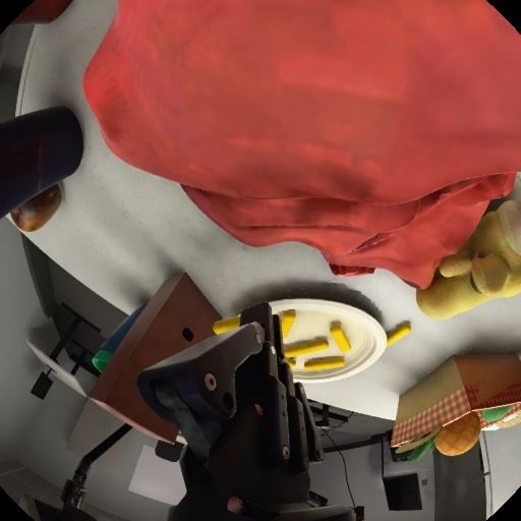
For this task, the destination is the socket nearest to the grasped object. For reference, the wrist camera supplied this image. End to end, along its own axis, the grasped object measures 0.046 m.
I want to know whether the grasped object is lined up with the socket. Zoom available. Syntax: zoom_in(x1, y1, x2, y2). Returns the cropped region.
zoom_in(160, 280, 270, 390)
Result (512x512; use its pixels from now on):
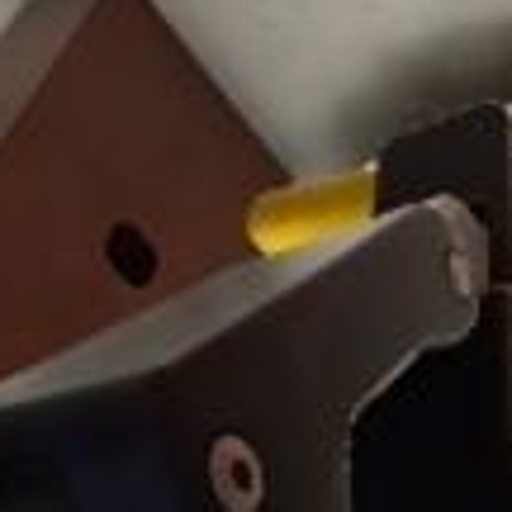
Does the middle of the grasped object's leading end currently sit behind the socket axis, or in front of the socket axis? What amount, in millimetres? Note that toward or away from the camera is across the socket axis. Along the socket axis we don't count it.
5 mm in front
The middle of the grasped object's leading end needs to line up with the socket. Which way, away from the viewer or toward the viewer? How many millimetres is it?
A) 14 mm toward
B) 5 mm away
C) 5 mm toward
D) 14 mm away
B
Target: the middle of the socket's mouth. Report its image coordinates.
(131, 254)
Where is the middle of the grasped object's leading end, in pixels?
(261, 231)
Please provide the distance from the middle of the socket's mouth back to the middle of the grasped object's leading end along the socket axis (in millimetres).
36
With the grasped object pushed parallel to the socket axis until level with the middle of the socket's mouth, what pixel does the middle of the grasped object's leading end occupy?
(114, 255)
